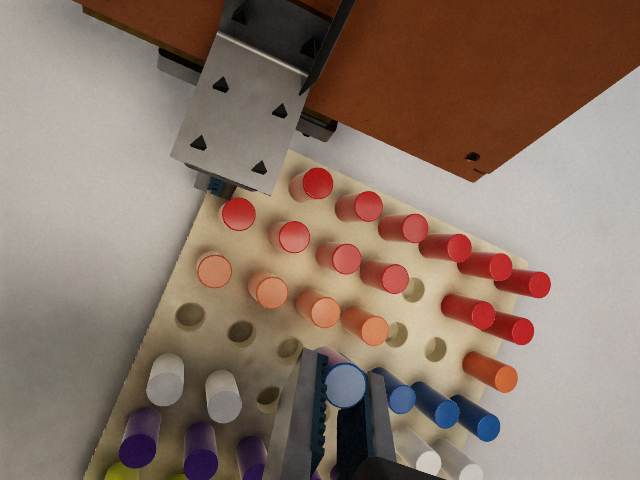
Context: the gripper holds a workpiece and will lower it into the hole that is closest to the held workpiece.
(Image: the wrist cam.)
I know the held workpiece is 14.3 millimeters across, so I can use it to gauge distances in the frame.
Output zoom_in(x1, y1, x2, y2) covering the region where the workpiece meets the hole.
zoom_in(250, 280, 420, 450)
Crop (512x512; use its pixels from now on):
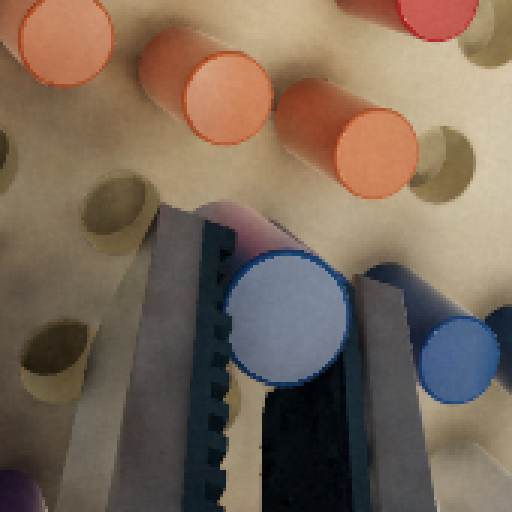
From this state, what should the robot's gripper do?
Tilt the workpiece's rear end 7° right and 7° down in the image, pivoting on its leading end. Move the workpiece 3 mm left and 7 mm down in the image. Then guide it straight in.
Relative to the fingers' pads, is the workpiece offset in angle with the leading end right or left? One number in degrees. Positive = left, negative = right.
0
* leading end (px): (221, 253)
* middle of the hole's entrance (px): (121, 213)
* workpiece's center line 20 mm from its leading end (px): (250, 281)
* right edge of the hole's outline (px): (161, 210)
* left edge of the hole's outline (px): (80, 216)
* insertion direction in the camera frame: [-0.28, -0.03, 0.96]
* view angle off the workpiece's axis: 14°
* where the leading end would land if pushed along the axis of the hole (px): (139, 169)
